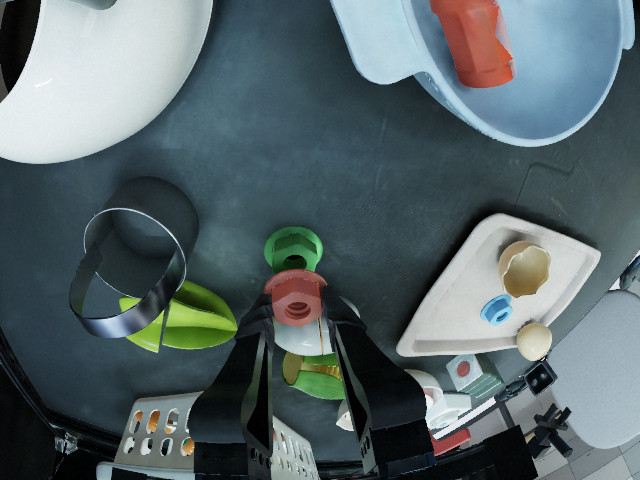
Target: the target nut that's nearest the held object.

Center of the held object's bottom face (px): [295, 292]
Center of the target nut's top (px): [294, 264]
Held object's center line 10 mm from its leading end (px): [297, 306]
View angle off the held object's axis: 45°
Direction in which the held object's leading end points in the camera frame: [-0.13, -0.57, 0.81]
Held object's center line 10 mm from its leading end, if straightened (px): [297, 306]
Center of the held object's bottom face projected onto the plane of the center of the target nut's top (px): [294, 275]
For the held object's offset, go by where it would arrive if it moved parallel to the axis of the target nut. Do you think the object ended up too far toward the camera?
No
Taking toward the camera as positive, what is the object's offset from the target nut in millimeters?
-8.0 mm
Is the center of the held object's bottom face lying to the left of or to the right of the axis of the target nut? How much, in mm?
Left, 1.0 mm
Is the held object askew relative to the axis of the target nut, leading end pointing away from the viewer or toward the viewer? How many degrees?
Away, 1°
